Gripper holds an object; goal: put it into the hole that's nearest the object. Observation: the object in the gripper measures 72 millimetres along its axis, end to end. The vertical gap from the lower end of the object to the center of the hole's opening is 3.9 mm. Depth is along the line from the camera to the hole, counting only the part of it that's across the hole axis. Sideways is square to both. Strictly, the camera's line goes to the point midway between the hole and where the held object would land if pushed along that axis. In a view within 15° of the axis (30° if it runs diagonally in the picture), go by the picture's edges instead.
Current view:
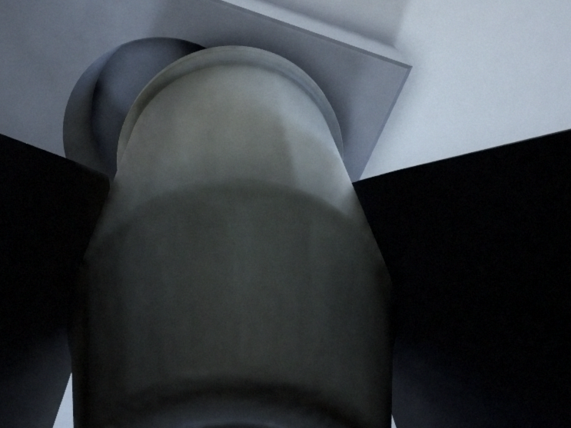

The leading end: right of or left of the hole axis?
Right
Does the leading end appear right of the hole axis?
Yes
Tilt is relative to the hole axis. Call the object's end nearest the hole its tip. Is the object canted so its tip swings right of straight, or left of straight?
Left
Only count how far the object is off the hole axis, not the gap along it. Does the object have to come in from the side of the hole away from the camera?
No
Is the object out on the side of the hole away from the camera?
No
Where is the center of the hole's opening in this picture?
x=164, y=147
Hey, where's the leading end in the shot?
x=229, y=155
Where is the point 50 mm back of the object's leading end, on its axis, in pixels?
x=236, y=322
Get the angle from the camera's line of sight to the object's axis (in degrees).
23°
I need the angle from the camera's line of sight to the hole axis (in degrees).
26°
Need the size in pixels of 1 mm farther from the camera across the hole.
4.1
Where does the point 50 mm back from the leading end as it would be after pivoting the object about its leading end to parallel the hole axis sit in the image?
x=174, y=315
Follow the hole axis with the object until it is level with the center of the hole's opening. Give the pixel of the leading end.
x=231, y=148
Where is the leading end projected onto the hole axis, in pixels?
x=159, y=154
